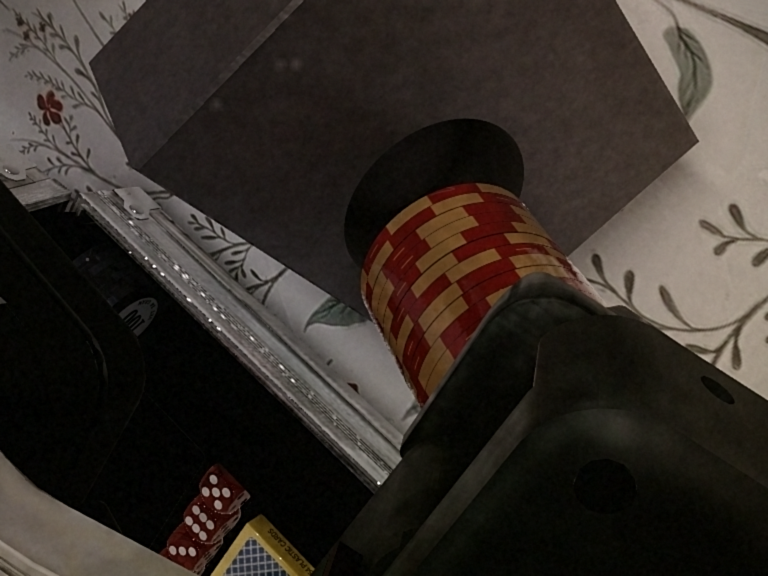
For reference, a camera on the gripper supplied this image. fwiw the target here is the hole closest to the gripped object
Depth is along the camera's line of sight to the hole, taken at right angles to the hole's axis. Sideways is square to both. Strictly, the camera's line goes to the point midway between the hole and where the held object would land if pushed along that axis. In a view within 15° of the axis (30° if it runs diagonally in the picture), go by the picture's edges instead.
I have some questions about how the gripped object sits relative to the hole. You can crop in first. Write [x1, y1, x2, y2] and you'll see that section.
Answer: [100, 50, 510, 460]
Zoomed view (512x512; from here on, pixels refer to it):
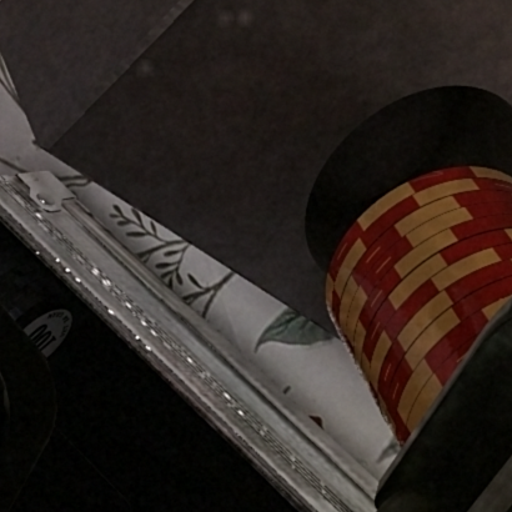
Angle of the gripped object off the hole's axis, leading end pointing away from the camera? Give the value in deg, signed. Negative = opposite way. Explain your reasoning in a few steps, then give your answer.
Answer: Leading end at [435, 265]
10 mm back along its center line: [460, 302]
If it were straight, that would be at [463, 303]
The difference has a component of 2.5 px closer to the camera
At about 3.74 px/mm, that's 2.5 / 3.74 = 0.7 mm
Its back end leans asin(0.7 / 10) = 4° that way, so its leading end points farther from the camera
Answer: 4
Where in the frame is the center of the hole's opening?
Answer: [420, 194]
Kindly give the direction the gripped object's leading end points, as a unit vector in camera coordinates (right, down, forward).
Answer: [-0.35, -0.62, 0.70]
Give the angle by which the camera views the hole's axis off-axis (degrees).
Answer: 47
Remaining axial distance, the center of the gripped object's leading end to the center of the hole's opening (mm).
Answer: 17.1 mm
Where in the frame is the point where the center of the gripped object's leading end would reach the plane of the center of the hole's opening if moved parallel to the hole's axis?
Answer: [391, 205]
